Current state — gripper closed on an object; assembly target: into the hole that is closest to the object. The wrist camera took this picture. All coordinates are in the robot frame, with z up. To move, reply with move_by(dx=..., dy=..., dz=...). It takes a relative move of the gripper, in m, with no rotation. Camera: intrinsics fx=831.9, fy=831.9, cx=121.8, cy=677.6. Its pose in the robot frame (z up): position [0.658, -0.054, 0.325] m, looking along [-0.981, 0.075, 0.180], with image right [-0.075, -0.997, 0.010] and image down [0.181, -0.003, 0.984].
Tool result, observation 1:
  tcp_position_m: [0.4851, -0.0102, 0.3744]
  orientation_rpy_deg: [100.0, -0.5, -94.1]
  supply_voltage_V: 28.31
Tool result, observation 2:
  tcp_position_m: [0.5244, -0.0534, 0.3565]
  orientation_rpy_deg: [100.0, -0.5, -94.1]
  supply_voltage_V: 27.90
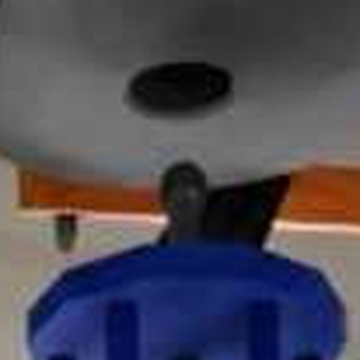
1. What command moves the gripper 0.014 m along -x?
move_by(dx=-0.0140, dy=0.0000, dz=0.0000)

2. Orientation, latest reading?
[100.0, -0.5, -94.1]

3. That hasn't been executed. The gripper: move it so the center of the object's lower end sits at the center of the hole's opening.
move_by(dx=-0.0016, dy=0.0005, dz=-0.0114)
